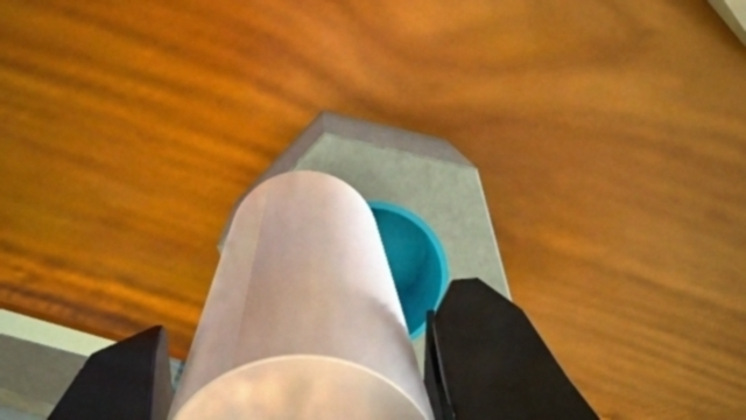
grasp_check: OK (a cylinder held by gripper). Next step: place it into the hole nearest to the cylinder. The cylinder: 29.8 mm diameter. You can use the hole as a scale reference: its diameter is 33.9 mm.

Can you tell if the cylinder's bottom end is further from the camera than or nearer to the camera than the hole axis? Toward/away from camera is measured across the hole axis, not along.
Nearer
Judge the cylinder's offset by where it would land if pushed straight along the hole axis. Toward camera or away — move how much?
16 mm away from the camera.
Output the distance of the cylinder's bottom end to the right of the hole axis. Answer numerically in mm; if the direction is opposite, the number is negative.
-13
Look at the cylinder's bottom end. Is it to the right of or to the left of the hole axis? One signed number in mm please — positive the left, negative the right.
13
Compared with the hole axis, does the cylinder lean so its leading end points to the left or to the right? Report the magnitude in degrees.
Left, 0.1°
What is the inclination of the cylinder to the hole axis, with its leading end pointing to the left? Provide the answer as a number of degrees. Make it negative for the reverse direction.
0.1
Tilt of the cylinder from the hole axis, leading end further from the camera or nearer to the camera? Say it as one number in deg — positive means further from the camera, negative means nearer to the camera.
-1.3
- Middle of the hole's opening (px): [369, 279]
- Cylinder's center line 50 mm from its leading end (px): [303, 341]
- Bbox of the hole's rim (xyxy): [295, 208, 441, 348]
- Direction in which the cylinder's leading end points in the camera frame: [-0.07, -0.25, 0.97]
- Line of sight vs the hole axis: 18.0°
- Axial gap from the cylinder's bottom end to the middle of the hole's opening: 22 mm
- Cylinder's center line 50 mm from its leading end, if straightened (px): [301, 333]
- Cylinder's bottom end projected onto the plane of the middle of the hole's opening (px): [305, 217]
